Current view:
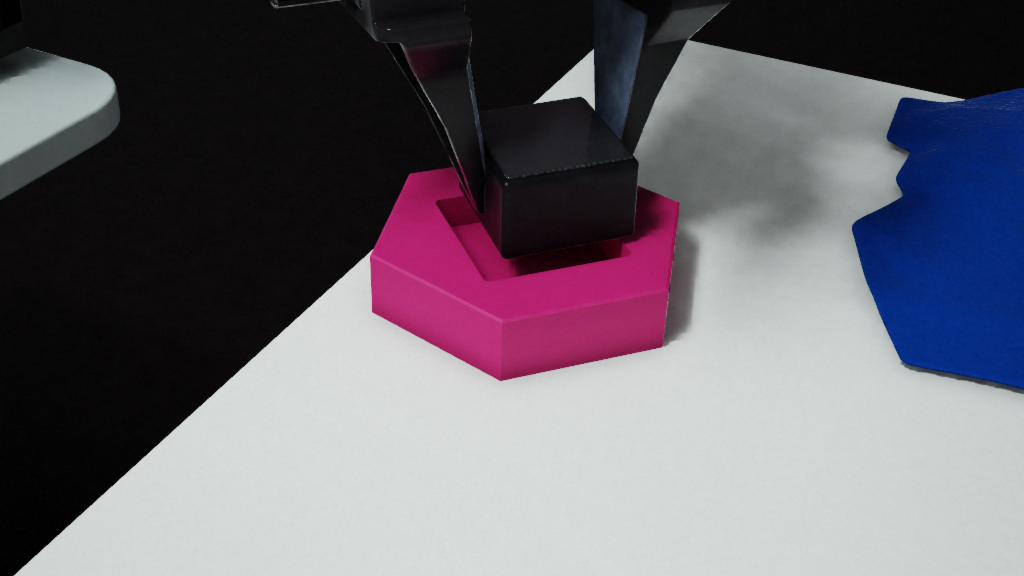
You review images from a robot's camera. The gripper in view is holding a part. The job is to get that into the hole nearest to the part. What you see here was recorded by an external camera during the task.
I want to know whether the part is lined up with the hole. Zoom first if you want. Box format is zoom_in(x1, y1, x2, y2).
zoom_in(370, 0, 750, 380)
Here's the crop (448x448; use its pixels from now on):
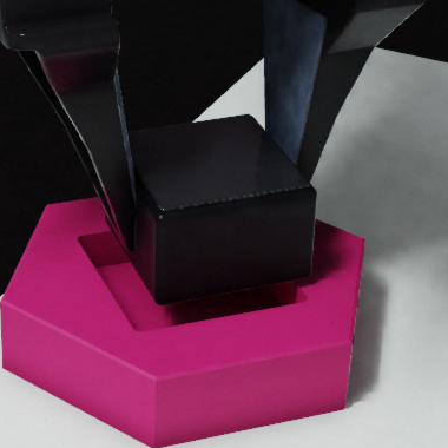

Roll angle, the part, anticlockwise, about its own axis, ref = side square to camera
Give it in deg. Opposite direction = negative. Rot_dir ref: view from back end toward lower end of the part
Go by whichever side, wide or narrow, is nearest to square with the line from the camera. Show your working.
Across its lower end, its midline runs from (129, 264) to (279, 237)
Square to the camera, that would run from (125, 248) to (285, 252)
So it's rolled about 21° anticlockwise
Answer: 21

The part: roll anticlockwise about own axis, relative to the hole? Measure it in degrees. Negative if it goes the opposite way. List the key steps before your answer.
Across its lower end, its midline runs from (129, 264) to (279, 237)
Matched to the hole, that would run from (129, 264) to (278, 236)
So it's rolled about 1° clockwise
Answer: -1

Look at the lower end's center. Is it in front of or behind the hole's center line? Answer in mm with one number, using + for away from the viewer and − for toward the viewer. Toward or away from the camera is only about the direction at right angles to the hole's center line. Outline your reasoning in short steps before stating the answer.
Lower end at (205, 250), hole at (189, 267)
Gap along the axis ≈ 2.0 mm
Pushed straight in, it lands at (205, 256)
Its miss has a component of 12.3 px away from the viewer
Scale that way ≈ 1.75 px/mm
Offset = 12.3 / 1.75 = 7.0 mm
Answer: 7.0

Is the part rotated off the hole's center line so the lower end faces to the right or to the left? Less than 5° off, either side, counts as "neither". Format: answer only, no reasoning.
neither

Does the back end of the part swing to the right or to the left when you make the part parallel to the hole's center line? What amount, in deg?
right, 1°

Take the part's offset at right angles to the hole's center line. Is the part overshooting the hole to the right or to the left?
right

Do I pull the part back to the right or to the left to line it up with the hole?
left

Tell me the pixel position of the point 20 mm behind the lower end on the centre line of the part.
(207, 192)

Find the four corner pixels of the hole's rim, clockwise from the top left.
(75, 236), (237, 210), (310, 300), (135, 333)

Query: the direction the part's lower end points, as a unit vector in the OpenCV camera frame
[-0.01, 0.82, 0.58]

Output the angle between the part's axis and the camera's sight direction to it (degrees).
58°

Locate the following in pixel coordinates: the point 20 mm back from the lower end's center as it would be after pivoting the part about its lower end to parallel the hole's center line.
(208, 191)
